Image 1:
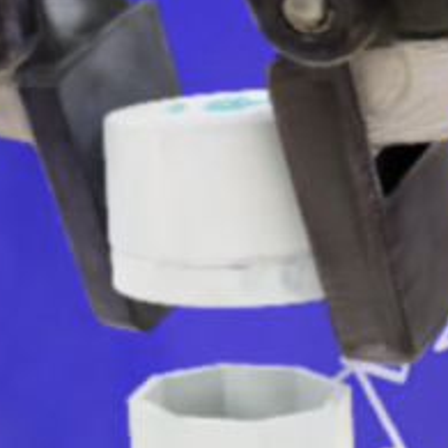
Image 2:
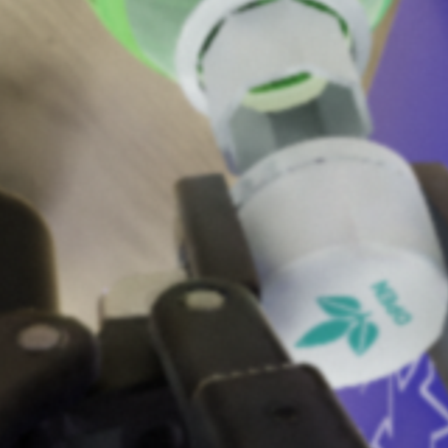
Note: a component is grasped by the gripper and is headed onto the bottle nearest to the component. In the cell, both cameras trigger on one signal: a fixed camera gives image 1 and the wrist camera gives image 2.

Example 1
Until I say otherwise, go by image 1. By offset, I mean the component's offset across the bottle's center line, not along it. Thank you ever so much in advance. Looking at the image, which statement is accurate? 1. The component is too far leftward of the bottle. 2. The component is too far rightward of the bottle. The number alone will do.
2
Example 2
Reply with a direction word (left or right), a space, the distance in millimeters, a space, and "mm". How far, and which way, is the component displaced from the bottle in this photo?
right 1.3 mm
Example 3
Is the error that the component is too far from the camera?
Yes
